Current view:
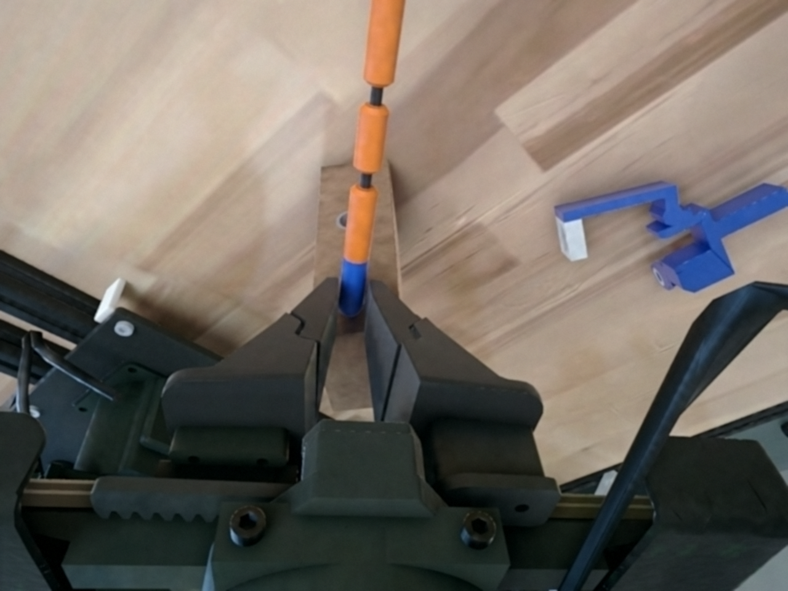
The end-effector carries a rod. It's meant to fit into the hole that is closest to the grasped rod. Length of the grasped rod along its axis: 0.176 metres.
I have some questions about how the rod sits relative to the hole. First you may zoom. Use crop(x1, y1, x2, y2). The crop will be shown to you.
crop(260, 220, 410, 370)
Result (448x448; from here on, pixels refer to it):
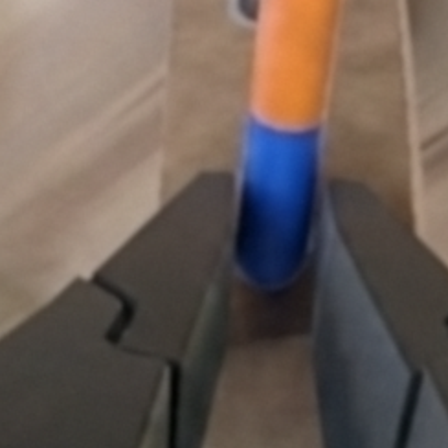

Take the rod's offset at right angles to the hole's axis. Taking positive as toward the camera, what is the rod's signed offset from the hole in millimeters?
+7 mm

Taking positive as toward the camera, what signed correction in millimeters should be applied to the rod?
-7 mm

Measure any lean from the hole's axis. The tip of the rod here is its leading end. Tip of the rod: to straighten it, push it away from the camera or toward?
Away

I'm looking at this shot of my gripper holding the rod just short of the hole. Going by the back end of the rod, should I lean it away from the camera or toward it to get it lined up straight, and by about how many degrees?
Toward the camera, 6°
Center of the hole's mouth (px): (272, 243)
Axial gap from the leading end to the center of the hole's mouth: 1 mm
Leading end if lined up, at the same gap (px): (270, 236)

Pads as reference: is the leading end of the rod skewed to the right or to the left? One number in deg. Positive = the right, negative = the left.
0

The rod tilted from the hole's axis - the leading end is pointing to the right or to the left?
Left
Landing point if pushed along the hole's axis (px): (268, 288)
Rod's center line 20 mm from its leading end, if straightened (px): (237, 156)
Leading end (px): (266, 281)
